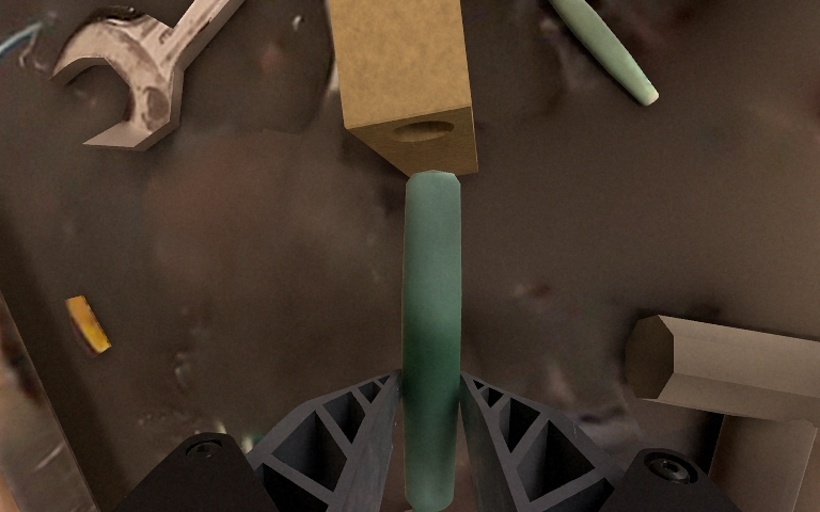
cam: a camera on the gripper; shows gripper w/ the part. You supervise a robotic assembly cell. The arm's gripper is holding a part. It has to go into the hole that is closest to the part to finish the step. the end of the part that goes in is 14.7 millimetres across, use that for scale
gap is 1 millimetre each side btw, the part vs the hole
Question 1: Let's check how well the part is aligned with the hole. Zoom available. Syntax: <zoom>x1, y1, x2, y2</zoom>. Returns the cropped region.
<zoom>310, 100, 620, 410</zoom>
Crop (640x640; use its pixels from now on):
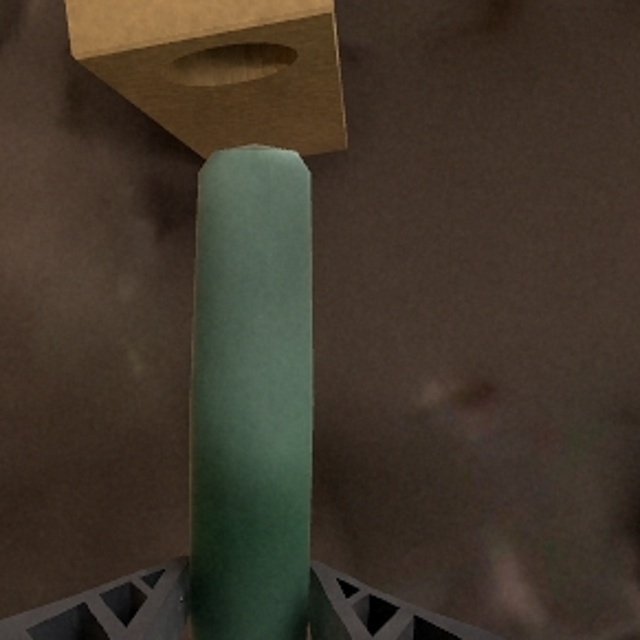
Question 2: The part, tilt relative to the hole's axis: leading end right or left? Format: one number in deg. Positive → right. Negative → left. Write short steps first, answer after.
Leading end at x=255, y=143
50 mm back along its center line: x=248, y=527
If it were straight, that would be at x=302, y=540
The difference has a component of 52.9 px left
At about 7.71 px/mm, that's 52.9 / 7.71 = 6.9 mm
Its tail end leans asin(6.9 / 50) = 8° that way, so its leading end points right
Final answer: +8
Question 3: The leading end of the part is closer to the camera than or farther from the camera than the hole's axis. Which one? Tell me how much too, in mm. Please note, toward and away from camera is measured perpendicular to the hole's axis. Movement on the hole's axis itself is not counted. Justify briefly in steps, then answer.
Leading end at x=255, y=143, hole at x=229, y=65
Gap along the axis ≈ 9.5 mm
Pushed straight in, it lands at x=245, y=67
Its miss has a component of 3.7 px farther from the camera
Scale that way ≈ 2.26 px/mm
Offset = 3.7 / 2.26 = 1.6 mm
Final answer: Farther, 1.6 mm
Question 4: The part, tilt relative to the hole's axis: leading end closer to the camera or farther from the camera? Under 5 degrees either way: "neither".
Closer
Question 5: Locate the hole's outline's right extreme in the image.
x=298, y=56
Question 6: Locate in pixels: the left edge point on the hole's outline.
x=161, y=75
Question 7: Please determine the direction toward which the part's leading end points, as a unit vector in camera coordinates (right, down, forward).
[0.01, -0.99, -0.14]
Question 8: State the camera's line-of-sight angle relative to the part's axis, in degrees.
86 degrees
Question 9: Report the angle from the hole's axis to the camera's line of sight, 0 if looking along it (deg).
74 degrees
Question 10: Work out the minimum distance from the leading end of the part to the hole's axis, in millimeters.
2.6 mm
